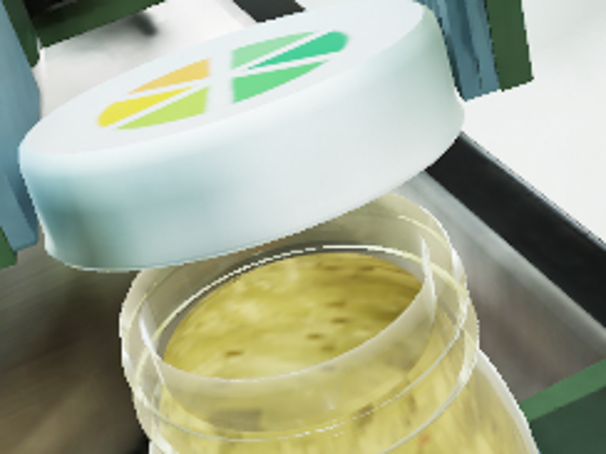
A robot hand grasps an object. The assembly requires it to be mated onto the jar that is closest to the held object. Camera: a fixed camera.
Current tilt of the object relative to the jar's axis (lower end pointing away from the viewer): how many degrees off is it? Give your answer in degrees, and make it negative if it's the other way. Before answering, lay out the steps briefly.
If it were straight, the object would be seen about 61° from end-on
It's seen about 75° from end-on
Its rear end leans 75 - 61 = 14° away from the viewer, so its lower end points toward the viewer
Answer: -14

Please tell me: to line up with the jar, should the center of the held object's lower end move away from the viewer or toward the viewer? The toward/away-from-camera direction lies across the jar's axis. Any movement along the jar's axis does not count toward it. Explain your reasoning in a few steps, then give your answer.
Lower end at x=248, y=177, jar at x=277, y=277
Gap along the axis ≈ 15.7 mm
Pushed straight on, it lands at x=278, y=280
Its miss has a component of 3.8 px toward the viewer
Scale that way ≈ 4.33 px/mm
Offset = 3.8 / 4.33 = 0.9 mm
Answer: Away

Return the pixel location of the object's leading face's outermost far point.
x=234, y=129

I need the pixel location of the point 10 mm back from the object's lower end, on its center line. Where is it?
x=225, y=97

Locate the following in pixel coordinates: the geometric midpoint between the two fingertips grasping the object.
x=217, y=80

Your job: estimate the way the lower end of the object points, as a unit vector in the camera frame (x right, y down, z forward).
[0.31, 0.83, 0.46]

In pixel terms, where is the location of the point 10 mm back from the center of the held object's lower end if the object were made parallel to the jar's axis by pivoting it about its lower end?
x=227, y=104

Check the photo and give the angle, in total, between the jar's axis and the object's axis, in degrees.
14°
